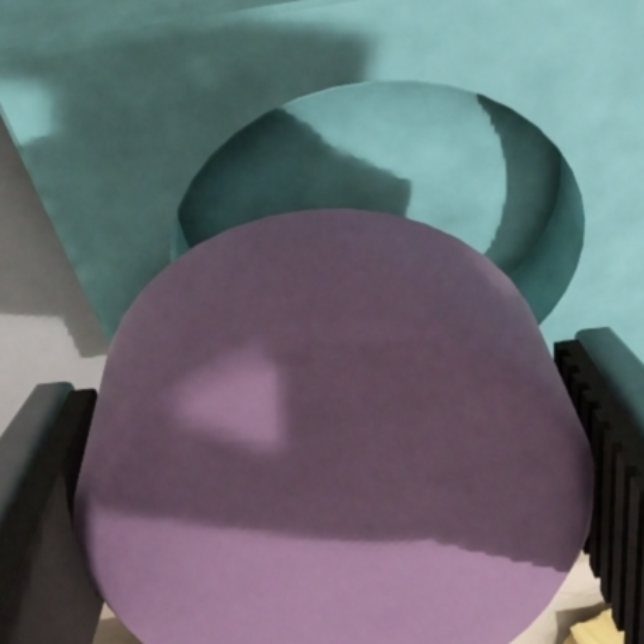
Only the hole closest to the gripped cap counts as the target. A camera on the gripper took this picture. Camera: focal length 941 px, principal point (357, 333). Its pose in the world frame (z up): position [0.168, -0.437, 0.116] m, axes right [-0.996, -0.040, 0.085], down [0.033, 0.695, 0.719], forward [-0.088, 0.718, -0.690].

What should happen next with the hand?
Swing the gripped cap's back end 12 deg away from the camera, pivoting on its leading end. Move the gripped cap 9 mm right and 5 mm towards the camera. Then slide it straight in.
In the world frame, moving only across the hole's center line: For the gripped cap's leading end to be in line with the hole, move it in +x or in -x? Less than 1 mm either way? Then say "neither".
-x
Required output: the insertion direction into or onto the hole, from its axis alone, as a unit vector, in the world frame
[0.00, 0.00, -1.00]
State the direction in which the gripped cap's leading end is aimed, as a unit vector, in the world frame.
[-0.01, 0.20, -0.98]
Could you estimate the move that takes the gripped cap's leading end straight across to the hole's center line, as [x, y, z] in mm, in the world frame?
[-8.2, -5.9, 0.0]
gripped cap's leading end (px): (328, 399)
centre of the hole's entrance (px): (379, 262)
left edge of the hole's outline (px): (174, 286)
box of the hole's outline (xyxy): [171, 80, 585, 396]
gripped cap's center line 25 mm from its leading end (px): (341, 545)
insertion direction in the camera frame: [-0.08, -0.72, 0.69]
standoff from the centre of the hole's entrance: 19 mm
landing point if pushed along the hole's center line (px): (319, 295)
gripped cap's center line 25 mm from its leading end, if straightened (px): (342, 573)
